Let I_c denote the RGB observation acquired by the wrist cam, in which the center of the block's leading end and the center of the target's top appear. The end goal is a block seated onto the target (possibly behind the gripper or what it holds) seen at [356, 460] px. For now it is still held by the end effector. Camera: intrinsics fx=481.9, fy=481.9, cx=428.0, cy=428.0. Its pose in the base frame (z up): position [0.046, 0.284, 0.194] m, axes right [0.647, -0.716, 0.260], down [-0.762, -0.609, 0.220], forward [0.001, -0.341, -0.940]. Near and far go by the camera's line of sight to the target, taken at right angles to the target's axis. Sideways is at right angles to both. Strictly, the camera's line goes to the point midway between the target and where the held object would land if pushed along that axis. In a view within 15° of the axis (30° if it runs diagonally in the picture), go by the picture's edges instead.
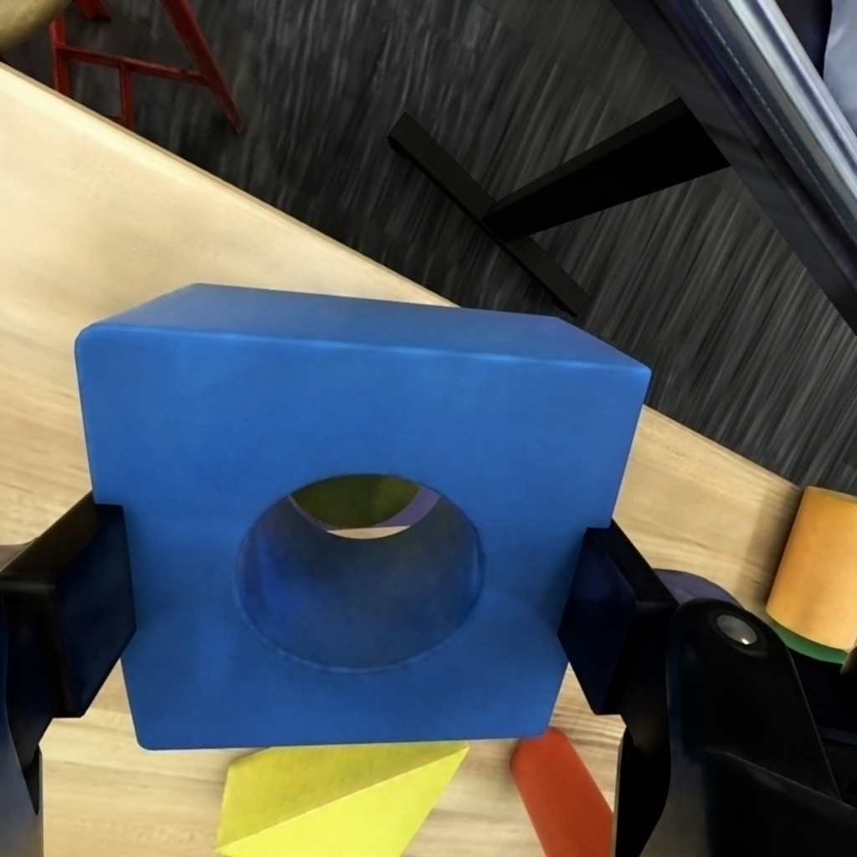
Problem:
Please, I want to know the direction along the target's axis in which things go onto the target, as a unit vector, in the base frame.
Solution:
[0.00, 0.00, -1.00]

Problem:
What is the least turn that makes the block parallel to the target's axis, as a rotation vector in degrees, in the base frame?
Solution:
[0, 13, 0]

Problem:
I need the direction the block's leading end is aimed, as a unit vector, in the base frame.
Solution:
[0.23, 0.00, -0.97]

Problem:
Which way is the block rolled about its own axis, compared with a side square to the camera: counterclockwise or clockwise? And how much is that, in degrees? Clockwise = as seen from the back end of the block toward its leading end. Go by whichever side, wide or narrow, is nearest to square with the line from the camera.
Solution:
2 degrees clockwise

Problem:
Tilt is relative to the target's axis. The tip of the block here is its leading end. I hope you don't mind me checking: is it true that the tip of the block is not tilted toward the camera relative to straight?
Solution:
No

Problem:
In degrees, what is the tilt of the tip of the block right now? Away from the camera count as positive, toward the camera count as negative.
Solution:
-6°

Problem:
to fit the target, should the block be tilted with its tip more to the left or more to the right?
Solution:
left

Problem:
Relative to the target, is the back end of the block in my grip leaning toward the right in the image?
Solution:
No

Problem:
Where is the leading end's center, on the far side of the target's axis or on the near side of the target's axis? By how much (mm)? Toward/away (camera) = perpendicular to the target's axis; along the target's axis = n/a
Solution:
2 mm to the near side

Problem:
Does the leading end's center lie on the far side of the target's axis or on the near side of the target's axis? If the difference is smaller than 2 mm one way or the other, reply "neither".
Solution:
neither

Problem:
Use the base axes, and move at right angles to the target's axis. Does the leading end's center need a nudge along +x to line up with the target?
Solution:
no
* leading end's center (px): (367, 469)
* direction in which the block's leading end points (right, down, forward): [-0.11, -0.39, 0.91]
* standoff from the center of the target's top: 14 mm
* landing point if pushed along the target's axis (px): (359, 452)
